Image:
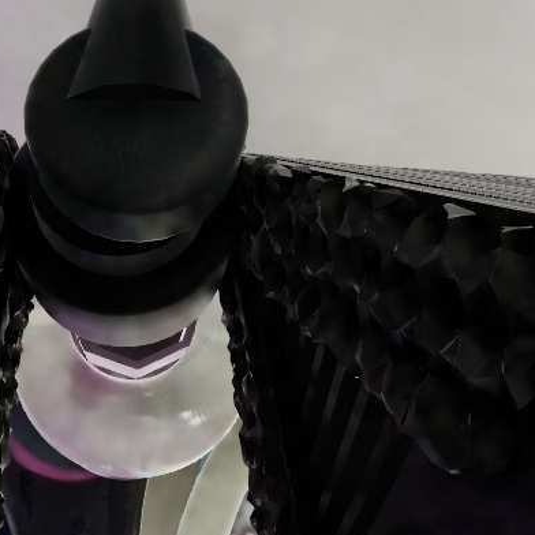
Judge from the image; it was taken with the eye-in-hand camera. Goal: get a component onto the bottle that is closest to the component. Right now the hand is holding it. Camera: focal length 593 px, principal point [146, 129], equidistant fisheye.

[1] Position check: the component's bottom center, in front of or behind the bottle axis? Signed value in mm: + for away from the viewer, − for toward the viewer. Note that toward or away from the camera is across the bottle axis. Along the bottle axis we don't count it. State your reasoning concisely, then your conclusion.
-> Bottom at [124, 244], bottle at [133, 298]
Gap along the axis ≈ 19.9 mm
Pushed straight on, it lands at [123, 281]
Its miss has a component of 17.0 px away from the viewer
Scale that way ≈ 5.36 px/mm
Offset = 17.0 / 5.36 = 3.2 mm
Final answer: 3.2
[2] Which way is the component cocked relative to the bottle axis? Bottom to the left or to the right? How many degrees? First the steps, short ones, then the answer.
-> Bottom at [124, 244]
30 mm back along its center line: [119, 144]
If it were straight, that would be at [125, 145]
The difference has a component of 5.7 px to the left
At about 9.75 px/mm, that's 5.7 / 9.75 = 0.6 mm
Its top leans asin(0.6 / 30) = 1° that way, so its bottom points to the right
Final answer: 1° right
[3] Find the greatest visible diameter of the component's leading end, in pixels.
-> 204
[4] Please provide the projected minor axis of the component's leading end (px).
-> 193
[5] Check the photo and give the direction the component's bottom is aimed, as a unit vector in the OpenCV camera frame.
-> [-0.02, 0.51, 0.86]
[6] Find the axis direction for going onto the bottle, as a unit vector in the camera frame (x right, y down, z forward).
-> [-0.04, 0.51, 0.86]
